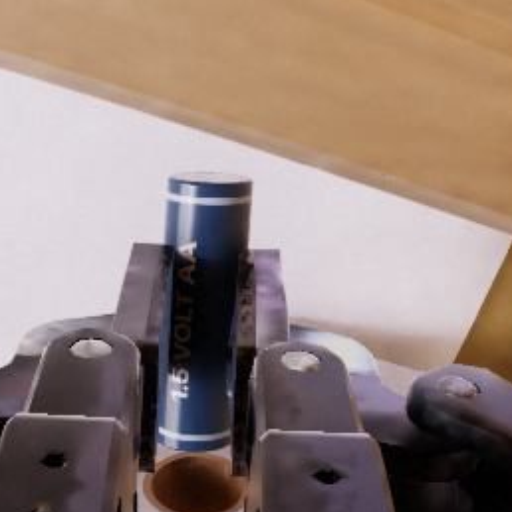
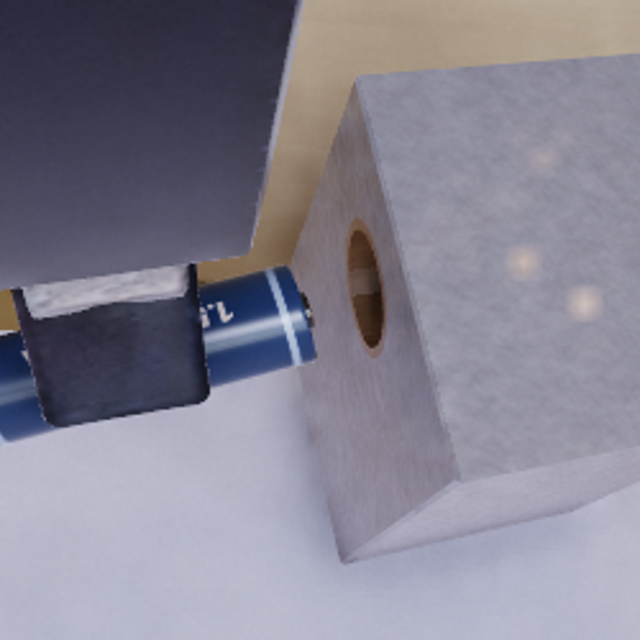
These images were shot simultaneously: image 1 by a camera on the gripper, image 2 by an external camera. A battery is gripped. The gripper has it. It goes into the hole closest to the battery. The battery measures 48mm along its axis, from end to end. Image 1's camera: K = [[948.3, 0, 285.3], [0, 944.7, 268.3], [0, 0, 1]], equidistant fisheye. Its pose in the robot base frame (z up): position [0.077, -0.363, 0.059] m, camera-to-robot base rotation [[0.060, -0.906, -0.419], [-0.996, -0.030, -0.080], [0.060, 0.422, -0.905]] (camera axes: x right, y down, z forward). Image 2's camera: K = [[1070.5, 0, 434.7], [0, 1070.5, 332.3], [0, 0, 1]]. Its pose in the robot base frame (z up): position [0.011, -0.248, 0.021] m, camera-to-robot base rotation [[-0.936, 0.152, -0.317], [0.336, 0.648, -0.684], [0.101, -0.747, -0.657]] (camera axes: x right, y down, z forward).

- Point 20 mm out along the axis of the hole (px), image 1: (199, 393)
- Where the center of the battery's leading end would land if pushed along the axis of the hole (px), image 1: (193, 478)
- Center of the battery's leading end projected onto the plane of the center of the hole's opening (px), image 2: (366, 303)
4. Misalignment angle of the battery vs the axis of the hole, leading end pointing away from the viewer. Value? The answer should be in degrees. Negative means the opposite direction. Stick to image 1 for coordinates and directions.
-10
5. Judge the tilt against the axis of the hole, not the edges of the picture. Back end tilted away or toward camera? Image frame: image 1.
away
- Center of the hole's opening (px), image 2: (364, 289)
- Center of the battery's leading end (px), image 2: (310, 311)
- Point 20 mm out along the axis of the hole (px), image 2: (227, 309)
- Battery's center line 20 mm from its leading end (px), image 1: (198, 336)
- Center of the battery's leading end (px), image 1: (193, 442)
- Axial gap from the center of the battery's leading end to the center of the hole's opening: 8 mm
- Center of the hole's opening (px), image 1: (197, 485)
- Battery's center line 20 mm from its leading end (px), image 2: (172, 349)
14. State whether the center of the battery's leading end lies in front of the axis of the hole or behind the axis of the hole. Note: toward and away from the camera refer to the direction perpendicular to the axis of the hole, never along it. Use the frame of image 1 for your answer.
Behind
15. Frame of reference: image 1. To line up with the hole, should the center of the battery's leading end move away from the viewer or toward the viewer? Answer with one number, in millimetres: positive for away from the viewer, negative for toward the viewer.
-2
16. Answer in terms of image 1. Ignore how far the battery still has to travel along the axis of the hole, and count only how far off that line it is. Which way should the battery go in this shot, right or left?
It should go right.
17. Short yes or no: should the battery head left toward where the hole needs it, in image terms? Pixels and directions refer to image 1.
No
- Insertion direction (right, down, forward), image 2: [0.94, -0.15, 0.32]
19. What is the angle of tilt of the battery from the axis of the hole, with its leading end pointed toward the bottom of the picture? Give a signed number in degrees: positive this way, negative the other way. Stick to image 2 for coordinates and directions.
-7
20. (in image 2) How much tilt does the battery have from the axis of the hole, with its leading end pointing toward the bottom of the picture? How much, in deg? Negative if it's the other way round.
-7
